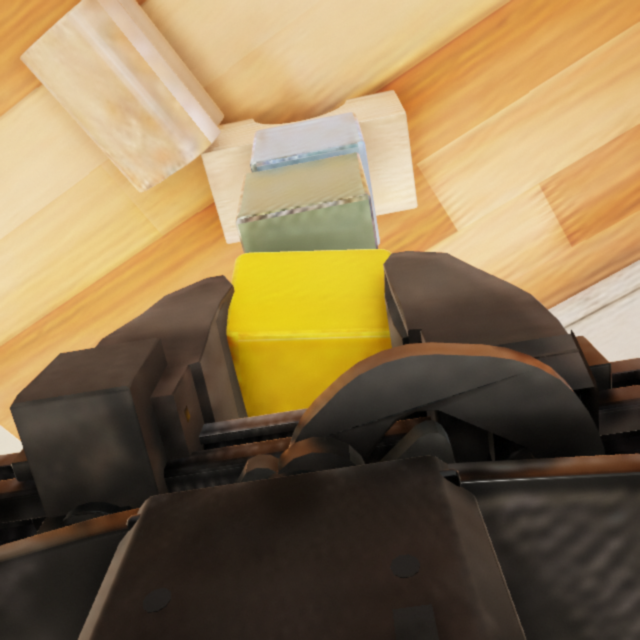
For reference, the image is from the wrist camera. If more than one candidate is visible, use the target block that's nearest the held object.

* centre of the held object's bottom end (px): (315, 317)
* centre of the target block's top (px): (314, 266)
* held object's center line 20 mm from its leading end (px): (318, 377)
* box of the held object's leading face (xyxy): [236, 246, 391, 380]
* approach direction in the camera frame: [-0.03, -0.52, 0.85]
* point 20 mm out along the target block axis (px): (317, 312)
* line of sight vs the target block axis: 27°
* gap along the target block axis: 24.6 mm
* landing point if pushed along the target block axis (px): (312, 260)
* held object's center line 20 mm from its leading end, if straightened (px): (319, 378)
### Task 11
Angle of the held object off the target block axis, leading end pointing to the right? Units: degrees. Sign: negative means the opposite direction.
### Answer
0
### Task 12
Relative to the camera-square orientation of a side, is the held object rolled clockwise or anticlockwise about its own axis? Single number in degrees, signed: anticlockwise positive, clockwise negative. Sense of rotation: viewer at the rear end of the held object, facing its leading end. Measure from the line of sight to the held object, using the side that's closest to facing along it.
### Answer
-1
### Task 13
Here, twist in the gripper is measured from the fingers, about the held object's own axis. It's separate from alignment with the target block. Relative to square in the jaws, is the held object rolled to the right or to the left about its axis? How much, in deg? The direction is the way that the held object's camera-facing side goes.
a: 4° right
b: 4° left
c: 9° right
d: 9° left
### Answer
c
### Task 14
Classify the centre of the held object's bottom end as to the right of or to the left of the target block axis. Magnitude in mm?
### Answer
left, 0.4 mm
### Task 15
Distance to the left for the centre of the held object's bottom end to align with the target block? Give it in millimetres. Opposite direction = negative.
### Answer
-0.4
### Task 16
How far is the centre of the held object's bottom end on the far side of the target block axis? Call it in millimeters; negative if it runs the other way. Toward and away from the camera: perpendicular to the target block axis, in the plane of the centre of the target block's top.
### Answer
-1.7
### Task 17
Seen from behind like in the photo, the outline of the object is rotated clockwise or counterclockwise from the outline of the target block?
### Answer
clockwise
